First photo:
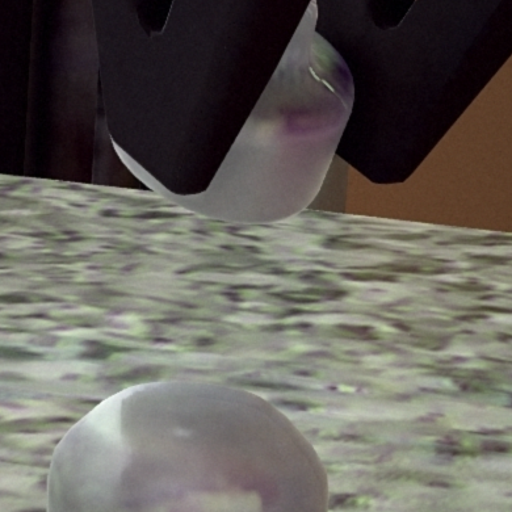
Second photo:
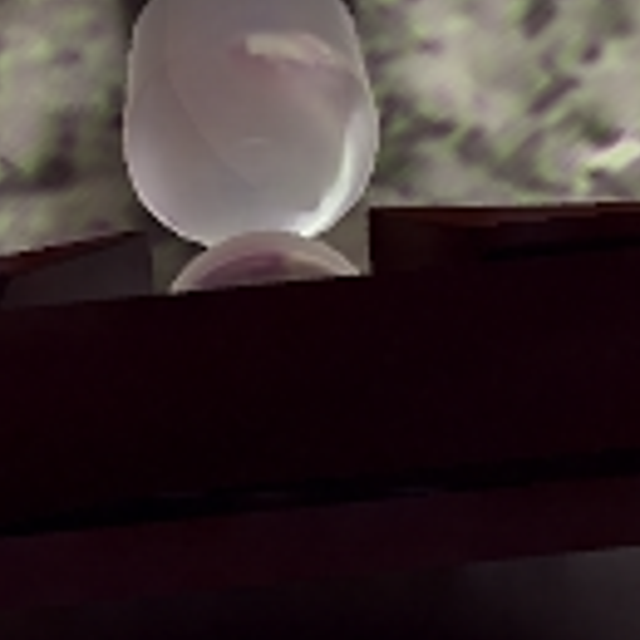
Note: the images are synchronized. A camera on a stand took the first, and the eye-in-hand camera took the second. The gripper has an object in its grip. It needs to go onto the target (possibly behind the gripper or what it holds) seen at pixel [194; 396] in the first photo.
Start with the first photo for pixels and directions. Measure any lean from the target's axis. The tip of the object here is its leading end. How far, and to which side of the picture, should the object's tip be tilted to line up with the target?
16° to the right
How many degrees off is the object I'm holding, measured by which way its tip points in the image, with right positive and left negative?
-16°
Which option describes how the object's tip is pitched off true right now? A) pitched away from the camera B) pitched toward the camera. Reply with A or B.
A
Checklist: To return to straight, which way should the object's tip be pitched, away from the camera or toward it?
The tip should be pitched 25° toward the camera.
